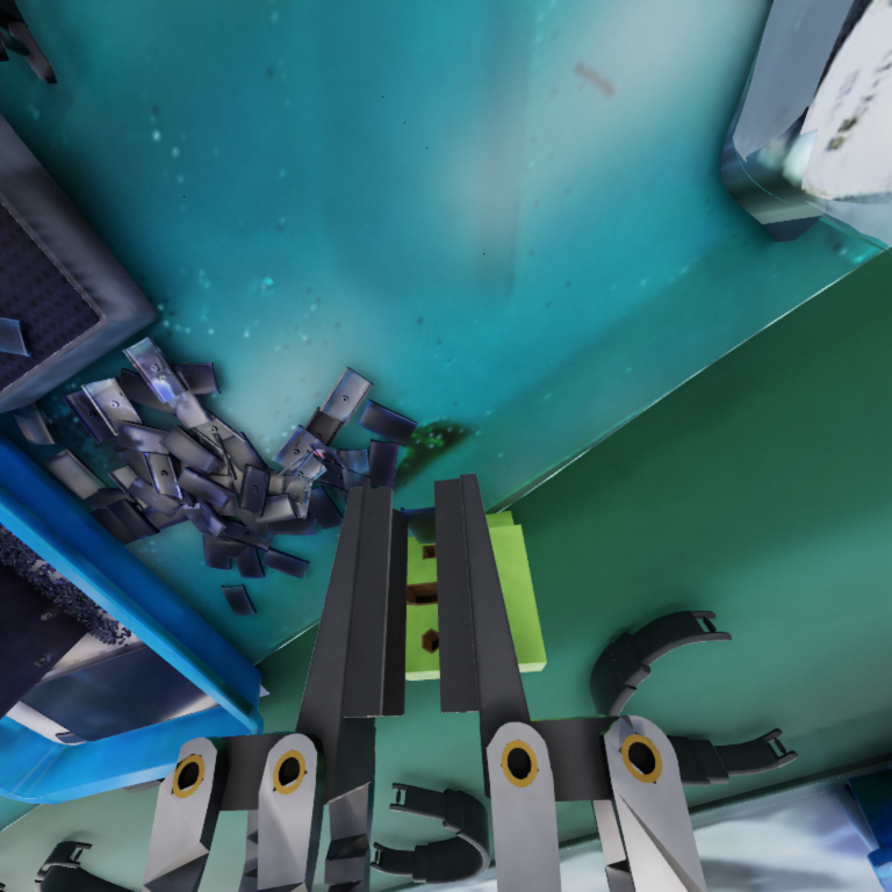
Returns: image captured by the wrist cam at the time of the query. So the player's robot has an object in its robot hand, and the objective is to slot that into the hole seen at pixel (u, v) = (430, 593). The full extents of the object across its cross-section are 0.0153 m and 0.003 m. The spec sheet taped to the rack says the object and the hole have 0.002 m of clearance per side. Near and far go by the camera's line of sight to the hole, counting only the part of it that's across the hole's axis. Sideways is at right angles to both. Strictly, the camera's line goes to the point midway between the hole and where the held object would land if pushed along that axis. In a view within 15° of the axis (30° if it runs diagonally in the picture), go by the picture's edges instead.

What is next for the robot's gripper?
Shift the object 13 mm to the left and 11 mm nearer to the camera. Then slide it straight in.
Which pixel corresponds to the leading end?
[437, 540]
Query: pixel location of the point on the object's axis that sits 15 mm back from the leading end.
[430, 524]
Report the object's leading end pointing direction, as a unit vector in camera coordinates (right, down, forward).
[0.15, 0.58, 0.80]
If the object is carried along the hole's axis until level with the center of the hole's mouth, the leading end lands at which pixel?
[444, 553]
